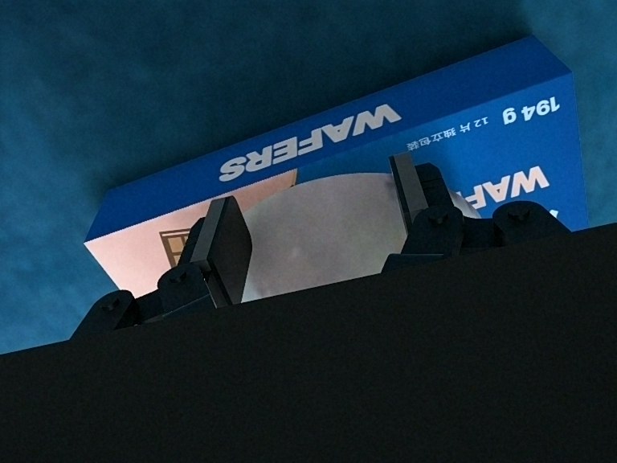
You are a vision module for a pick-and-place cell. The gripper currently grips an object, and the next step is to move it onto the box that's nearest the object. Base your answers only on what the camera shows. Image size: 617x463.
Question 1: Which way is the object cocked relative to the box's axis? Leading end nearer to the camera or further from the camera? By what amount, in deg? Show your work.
Leading end at (347, 270)
10 mm back along its center line: (350, 290)
If it were straight, that would be at (349, 286)
The difference has a component of 4.9 px further from the camera
At about 1.83 px/mm, that's 4.9 / 1.83 = 2.7 mm
Its back end leans asin(2.7 / 10) = 16° that way, so its leading end points nearer to the camera
Answer: nearer, 16 degrees

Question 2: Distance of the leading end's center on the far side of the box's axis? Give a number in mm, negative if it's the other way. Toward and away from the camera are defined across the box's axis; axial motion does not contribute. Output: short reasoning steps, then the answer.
Leading end at (347, 270), box at (345, 251)
Gap along the axis ≈ 20.3 mm
Pushed straight on, it lands at (344, 241)
Its miss has a component of 9.6 px nearer to the camera
Scale that way ≈ 1.75 px/mm
Offset = 9.6 / 1.75 = 5.5 mm
Answer: -5.5

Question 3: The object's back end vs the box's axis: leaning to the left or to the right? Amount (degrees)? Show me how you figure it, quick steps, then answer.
Leading end at (347, 270)
10 mm back along its center line: (350, 290)
If it were straight, that would be at (349, 286)
The difference has a component of 0.5 px to the right
At about 2.45 px/mm, that's 0.5 / 2.45 = 0.2 mm
Its back end leans asin(0.2 / 10) = 1° that way, so its leading end points to the left
Answer: right, 1 degree

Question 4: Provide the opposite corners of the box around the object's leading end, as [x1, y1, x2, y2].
[209, 172, 487, 338]

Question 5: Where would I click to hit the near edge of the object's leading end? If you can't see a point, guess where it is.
(336, 174)

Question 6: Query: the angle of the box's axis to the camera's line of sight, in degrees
38 degrees

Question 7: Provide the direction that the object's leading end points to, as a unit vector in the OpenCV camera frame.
[-0.08, -0.78, 0.62]
